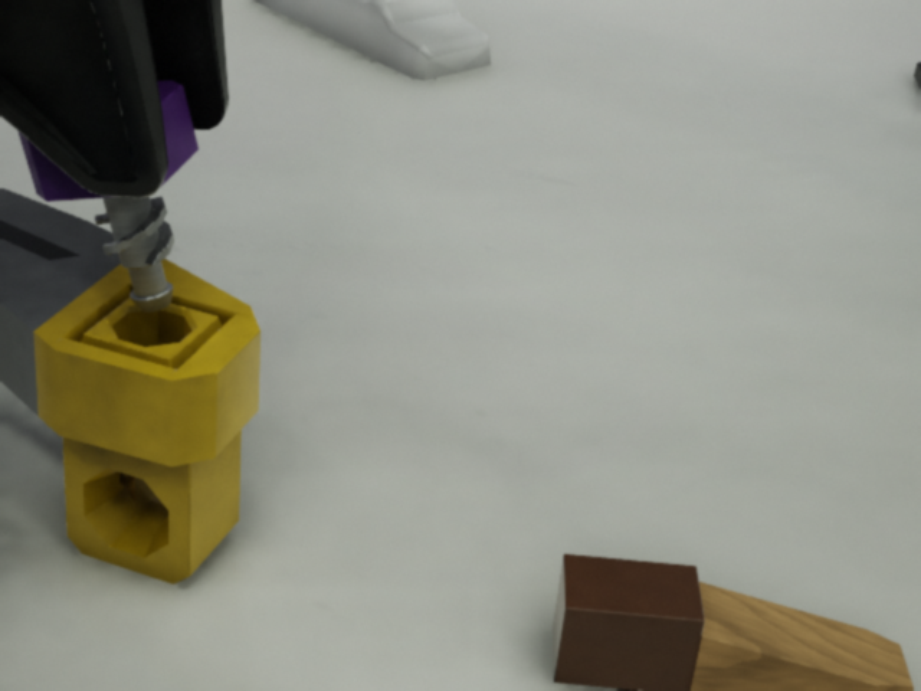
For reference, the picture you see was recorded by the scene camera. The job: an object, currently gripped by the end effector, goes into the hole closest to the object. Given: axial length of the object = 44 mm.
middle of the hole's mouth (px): (152, 324)
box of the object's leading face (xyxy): [136, 297, 174, 315]
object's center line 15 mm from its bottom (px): (132, 221)
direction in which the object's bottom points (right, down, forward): [0.15, 0.88, 0.45]
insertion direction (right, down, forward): [-0.09, 0.86, 0.50]
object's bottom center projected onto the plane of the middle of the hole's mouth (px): (155, 316)

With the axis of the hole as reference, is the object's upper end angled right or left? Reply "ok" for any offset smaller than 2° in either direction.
left

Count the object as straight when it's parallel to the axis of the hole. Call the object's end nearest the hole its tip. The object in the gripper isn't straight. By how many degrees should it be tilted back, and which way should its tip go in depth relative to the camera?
6°, tip away from the camera

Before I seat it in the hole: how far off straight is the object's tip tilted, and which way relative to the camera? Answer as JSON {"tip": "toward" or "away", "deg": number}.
{"tip": "toward", "deg": 6}

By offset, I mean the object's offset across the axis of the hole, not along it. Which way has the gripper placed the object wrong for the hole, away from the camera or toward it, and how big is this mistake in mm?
Away from the camera, 3 mm.
